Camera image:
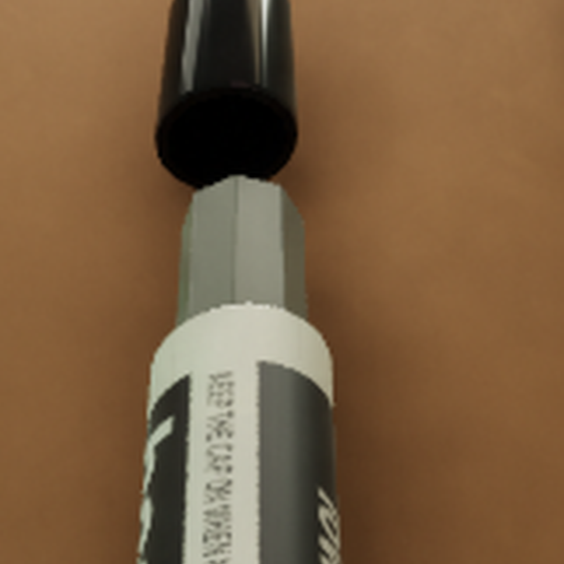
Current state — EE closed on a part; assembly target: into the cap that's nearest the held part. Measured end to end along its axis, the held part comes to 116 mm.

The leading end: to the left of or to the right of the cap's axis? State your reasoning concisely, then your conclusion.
Leading end at (242, 224), cap at (226, 140)
Gap along the axis ≈ 14.3 mm
Pushed straight in, it lands at (243, 139)
Its miss has a component of 17.2 px to the right
Scale that way ≈ 8.41 px/mm
Offset = 17.2 / 8.41 = 2.0 mm
So: Right
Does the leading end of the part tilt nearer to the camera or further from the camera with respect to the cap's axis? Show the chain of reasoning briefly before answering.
If it were straight, the part would be seen about 45° from end-on
It's seen about 37° from end-on
Its tail end leans 45 - 37 = 8° nearer to the camera, so its leading end points further from the camera
So: Further
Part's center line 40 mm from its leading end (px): (239, 481)
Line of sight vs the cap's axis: 42 degrees
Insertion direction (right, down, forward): [0.04, -0.69, 0.72]
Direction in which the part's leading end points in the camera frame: [0.04, -0.59, 0.81]
